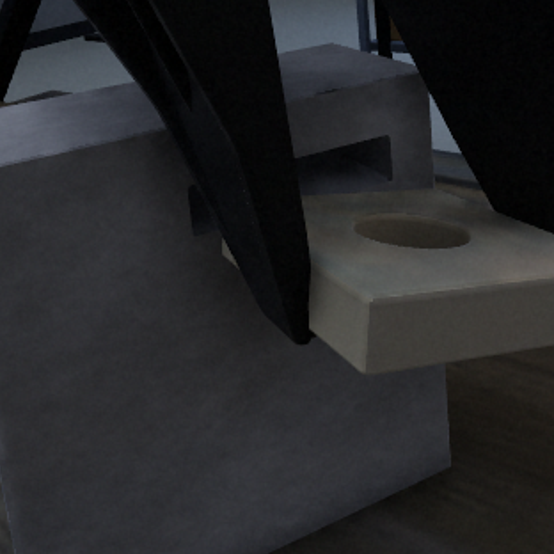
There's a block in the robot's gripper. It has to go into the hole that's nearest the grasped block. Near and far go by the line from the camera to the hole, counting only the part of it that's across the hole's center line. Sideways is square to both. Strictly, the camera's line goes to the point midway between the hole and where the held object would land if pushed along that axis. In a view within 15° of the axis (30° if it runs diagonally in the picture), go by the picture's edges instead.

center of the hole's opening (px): (296, 183)
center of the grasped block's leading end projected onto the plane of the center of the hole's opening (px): (297, 193)
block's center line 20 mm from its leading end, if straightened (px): (400, 261)
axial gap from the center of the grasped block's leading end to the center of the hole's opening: 14.2 mm
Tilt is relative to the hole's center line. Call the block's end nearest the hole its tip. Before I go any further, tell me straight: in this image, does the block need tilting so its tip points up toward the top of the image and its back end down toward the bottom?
Yes
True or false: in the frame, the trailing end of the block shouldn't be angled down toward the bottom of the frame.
False
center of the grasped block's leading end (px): (334, 218)
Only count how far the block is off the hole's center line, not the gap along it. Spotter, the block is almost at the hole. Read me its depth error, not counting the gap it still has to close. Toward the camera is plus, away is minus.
-1.4 mm
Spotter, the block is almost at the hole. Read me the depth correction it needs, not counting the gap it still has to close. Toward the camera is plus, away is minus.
+1.4 mm
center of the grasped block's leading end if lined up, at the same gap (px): (334, 206)
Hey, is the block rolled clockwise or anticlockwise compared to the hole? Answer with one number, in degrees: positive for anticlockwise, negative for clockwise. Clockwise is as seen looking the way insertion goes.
-11
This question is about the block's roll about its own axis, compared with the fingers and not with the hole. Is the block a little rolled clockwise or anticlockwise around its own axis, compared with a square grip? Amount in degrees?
10° clockwise
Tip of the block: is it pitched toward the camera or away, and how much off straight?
Away, 3°
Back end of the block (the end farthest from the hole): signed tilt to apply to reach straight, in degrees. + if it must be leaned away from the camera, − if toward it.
3°
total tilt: 4°
